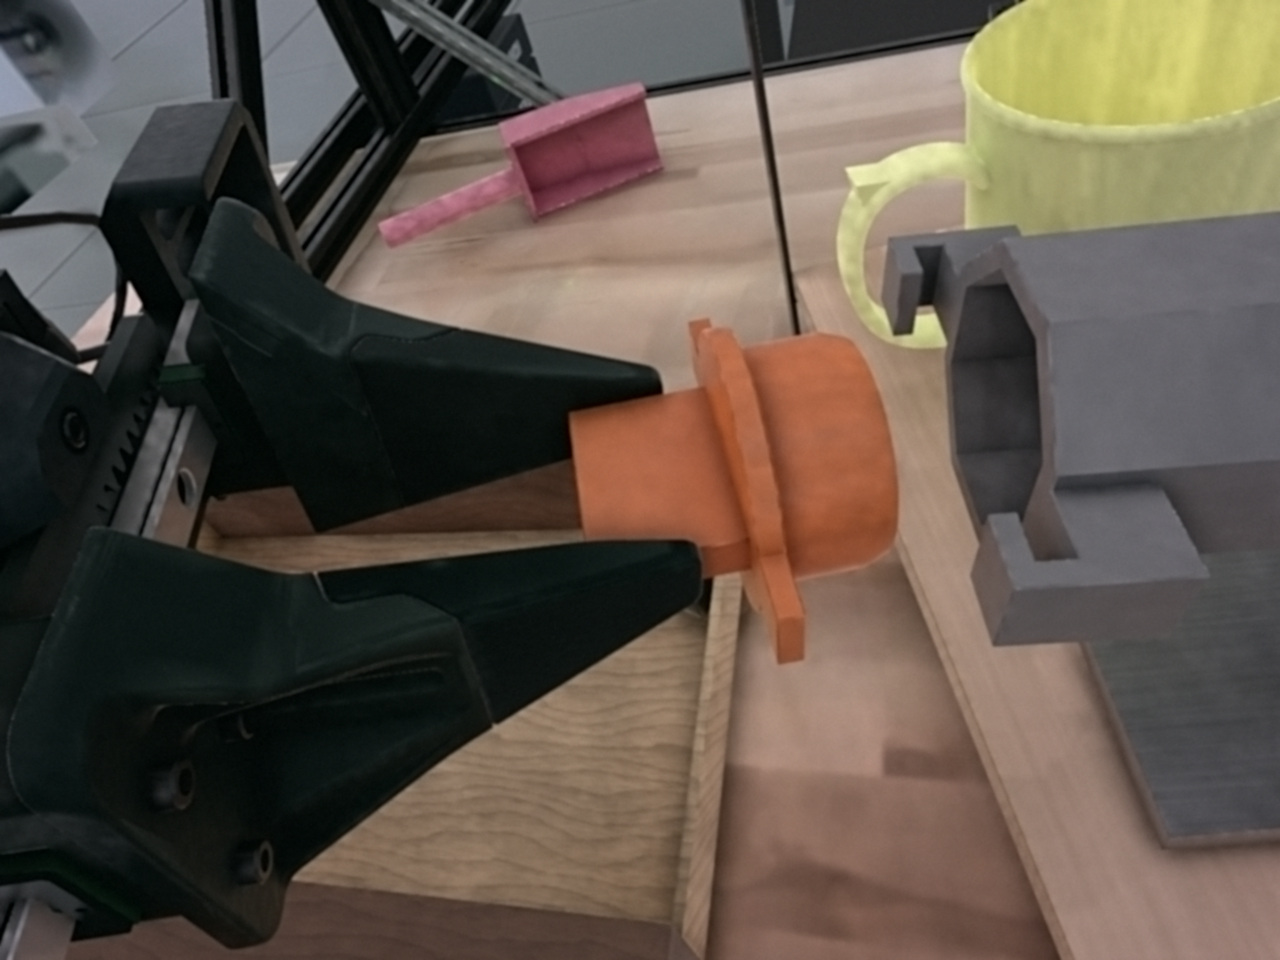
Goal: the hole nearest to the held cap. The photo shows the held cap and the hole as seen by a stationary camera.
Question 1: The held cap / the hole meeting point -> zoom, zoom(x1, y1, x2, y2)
zoom(460, 60, 1140, 740)
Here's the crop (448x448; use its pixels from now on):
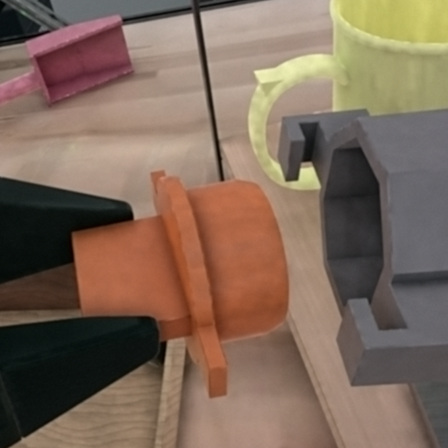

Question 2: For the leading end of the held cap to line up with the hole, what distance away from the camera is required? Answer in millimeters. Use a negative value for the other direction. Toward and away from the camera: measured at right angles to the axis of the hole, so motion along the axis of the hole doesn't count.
-1

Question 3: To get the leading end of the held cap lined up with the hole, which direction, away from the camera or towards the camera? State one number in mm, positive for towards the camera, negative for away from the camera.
1

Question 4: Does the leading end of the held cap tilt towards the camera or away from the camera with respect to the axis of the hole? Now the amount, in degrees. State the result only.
4.7 degrees away

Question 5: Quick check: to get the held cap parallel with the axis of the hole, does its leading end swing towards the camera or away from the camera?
towards

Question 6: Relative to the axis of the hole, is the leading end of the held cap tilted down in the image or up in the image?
up

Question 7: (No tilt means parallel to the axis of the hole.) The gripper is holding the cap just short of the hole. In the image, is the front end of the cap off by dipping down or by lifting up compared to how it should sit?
up

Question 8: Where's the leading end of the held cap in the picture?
(263, 253)

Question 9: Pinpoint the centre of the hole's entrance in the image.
(349, 228)

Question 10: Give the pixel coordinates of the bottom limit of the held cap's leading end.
(277, 326)

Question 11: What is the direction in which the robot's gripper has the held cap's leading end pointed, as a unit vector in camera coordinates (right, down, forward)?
[0.98, -0.19, 0.00]

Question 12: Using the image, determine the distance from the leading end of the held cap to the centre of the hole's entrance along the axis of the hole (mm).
20

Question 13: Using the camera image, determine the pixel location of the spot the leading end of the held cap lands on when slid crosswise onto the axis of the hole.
(263, 234)

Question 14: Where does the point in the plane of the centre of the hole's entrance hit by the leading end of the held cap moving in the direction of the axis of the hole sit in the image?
(348, 247)
